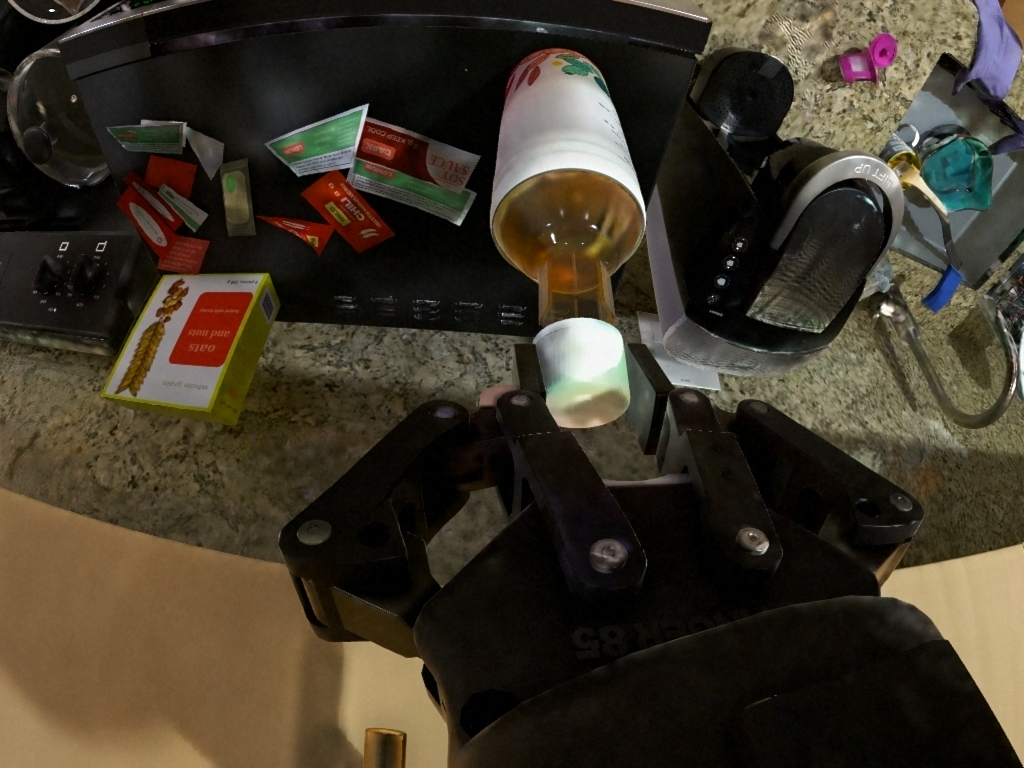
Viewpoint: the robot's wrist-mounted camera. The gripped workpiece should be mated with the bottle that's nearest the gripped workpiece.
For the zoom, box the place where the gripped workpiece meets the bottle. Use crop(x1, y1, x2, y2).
crop(490, 280, 650, 440)
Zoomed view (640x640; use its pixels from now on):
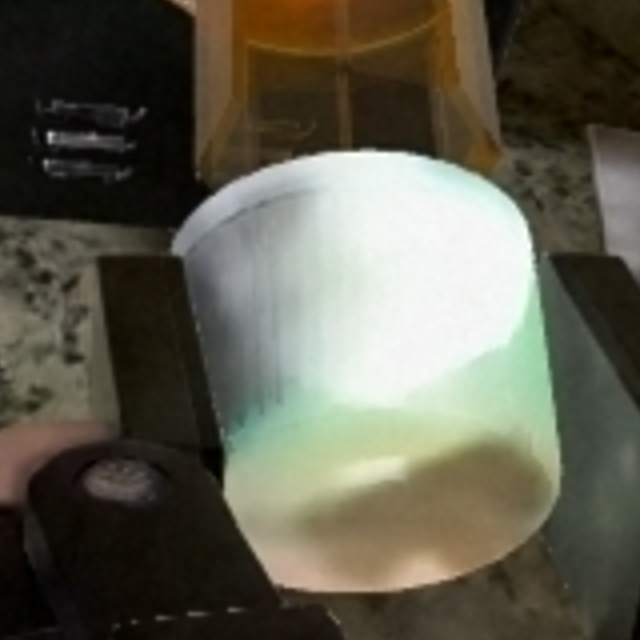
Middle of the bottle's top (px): (348, 163)
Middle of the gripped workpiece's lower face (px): (349, 263)
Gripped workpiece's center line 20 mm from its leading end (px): (361, 461)
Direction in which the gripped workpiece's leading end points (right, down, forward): [0.02, -0.84, 0.54]
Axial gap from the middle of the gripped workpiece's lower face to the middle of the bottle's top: 0.0078 m
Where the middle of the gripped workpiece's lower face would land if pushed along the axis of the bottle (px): (344, 194)
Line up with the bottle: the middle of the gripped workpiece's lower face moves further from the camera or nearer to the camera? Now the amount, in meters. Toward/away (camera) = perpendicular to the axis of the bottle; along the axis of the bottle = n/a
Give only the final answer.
Nearer, 0.0042 m
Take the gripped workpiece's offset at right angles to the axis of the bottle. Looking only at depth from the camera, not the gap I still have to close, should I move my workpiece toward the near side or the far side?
Toward the near side.
